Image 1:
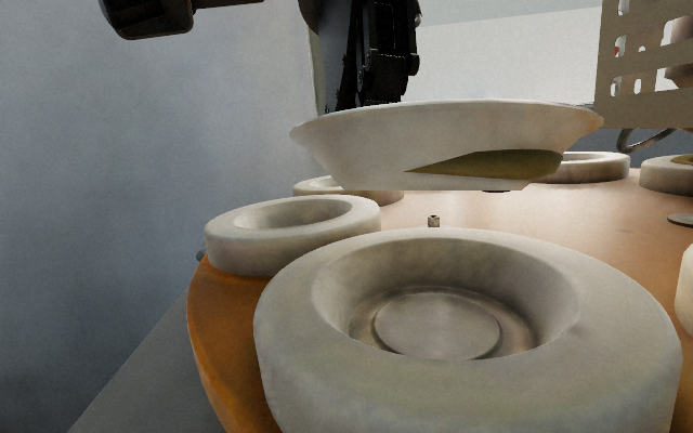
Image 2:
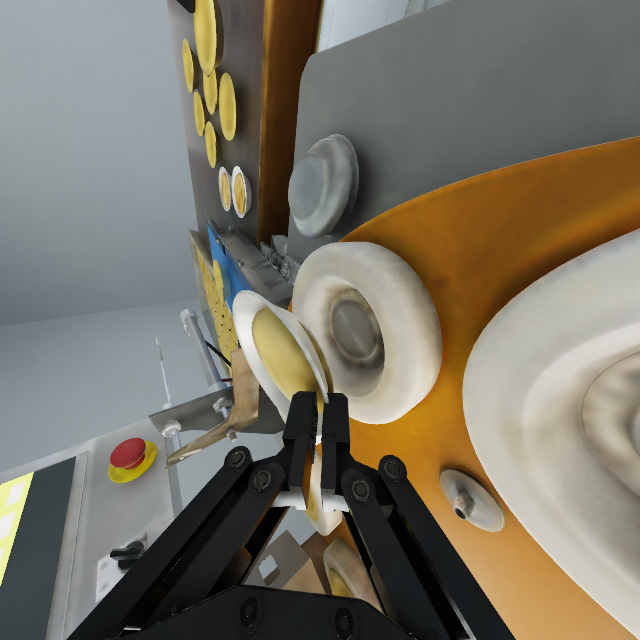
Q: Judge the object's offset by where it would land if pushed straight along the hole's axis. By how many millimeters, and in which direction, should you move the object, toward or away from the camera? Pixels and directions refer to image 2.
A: 0.8 mm away from the camera
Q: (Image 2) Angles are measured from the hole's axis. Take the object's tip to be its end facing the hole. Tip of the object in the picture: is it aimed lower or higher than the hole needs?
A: higher
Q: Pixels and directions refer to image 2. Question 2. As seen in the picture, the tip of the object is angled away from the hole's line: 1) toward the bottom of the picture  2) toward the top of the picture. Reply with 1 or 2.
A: 2
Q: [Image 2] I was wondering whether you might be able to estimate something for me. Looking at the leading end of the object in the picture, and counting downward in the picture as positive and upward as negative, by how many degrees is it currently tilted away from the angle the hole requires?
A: -12°
